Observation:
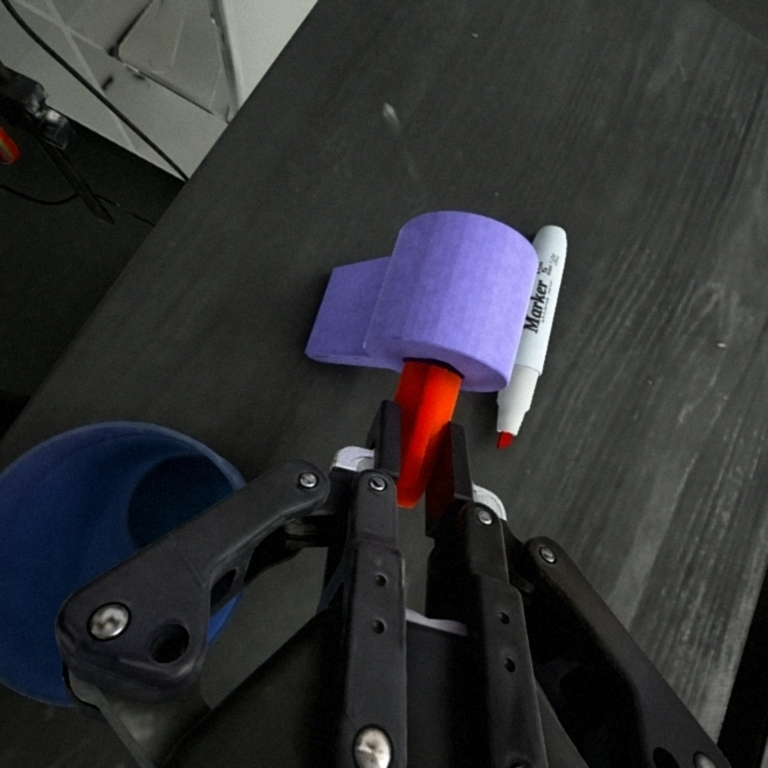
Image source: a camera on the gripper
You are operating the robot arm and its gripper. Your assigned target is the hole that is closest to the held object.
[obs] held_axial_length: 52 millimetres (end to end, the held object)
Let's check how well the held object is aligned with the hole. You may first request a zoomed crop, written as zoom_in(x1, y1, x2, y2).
zoom_in(330, 340, 560, 570)
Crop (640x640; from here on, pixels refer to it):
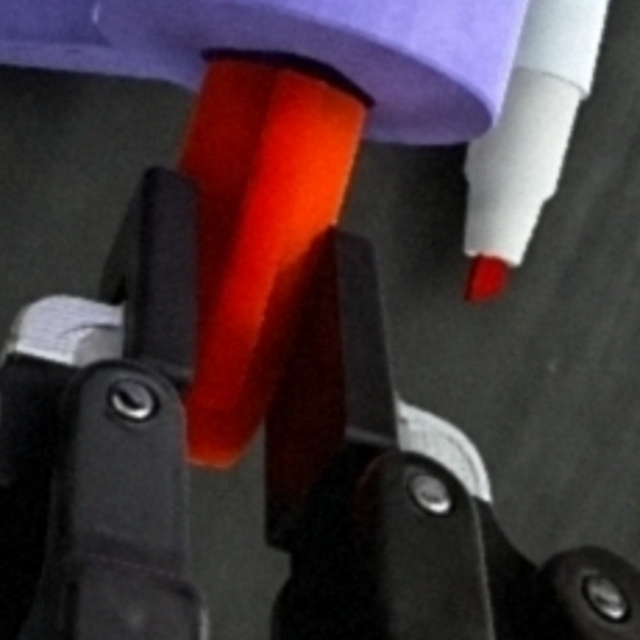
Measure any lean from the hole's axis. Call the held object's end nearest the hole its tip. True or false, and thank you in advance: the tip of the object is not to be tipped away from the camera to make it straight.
True
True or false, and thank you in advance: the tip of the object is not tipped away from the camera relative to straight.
False
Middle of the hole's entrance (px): (288, 77)
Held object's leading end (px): (287, 85)
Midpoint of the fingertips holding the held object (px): (238, 253)
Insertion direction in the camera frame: [0.29, -0.94, 0.18]
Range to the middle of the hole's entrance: 16.2 cm
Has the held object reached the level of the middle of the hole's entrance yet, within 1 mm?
Yes
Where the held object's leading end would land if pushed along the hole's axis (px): (289, 81)
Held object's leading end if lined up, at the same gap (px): (287, 82)
